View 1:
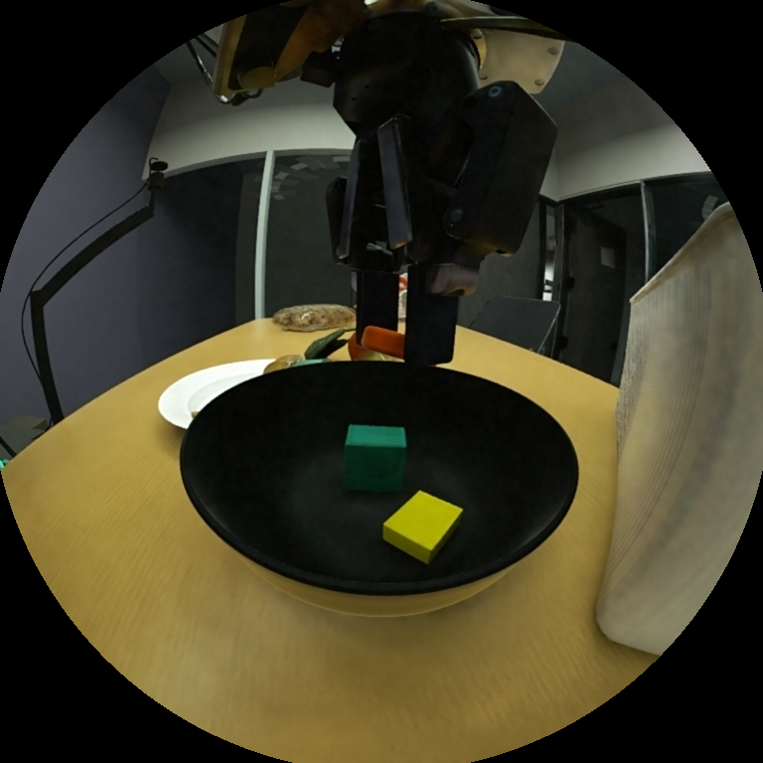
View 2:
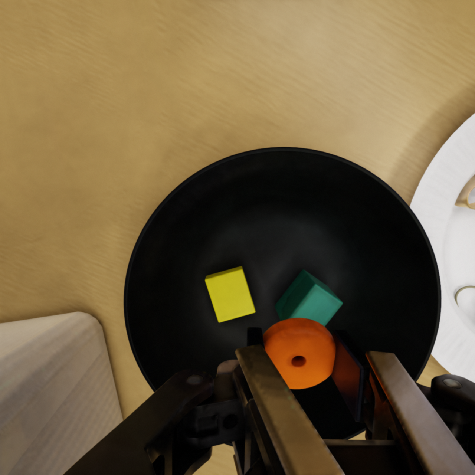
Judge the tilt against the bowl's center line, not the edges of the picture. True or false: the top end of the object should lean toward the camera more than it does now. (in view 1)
True

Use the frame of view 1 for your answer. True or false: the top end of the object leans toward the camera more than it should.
False

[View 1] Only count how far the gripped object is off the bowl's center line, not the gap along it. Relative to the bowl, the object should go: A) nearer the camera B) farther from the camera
A

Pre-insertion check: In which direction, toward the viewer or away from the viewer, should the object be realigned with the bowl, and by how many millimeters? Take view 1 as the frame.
Toward the viewer, 10.8 mm

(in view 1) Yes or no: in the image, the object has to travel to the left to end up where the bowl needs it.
Yes

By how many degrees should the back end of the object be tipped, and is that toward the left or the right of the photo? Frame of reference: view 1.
13°, toward the left.

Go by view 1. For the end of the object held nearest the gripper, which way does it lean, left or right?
right

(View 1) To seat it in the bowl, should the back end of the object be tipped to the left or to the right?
left
